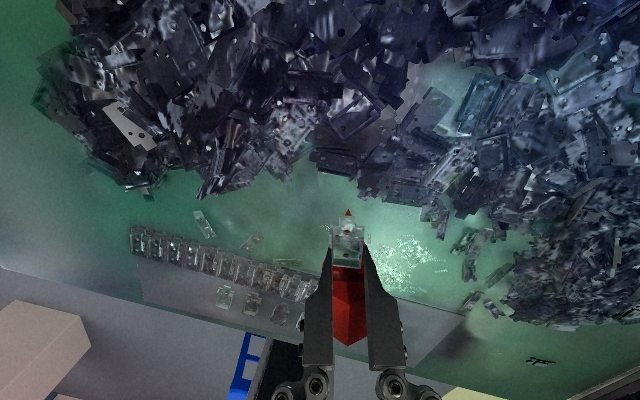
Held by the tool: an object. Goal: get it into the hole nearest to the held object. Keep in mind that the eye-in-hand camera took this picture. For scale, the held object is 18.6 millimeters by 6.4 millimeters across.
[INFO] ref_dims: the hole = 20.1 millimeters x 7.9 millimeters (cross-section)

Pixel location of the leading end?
(345,263)
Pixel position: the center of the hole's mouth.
(349,276)
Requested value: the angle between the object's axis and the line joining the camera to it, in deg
35
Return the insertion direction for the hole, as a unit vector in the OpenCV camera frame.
[0.03, 0.86, 0.51]
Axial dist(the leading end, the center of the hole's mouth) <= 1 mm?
No
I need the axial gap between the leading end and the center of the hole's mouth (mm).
8.9
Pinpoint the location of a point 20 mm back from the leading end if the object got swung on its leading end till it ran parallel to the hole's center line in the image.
(346,237)
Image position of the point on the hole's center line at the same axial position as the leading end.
(349,266)
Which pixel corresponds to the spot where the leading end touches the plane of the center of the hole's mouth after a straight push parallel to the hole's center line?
(345,273)
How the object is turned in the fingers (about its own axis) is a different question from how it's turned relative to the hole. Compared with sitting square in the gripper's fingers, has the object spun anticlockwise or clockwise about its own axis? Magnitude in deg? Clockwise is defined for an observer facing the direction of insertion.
8° clockwise
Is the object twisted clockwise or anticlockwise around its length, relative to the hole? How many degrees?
5° clockwise
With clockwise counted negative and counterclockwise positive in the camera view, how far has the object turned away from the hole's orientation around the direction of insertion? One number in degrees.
-5°
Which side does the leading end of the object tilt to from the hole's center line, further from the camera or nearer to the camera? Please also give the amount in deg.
10° further
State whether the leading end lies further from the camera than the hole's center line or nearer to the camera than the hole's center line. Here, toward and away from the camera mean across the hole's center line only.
Further
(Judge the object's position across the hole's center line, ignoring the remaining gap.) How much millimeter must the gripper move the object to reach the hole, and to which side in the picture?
2.4 mm to the right
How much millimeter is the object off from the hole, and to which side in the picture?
2.4 mm to the left
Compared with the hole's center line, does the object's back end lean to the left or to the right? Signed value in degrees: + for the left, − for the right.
0
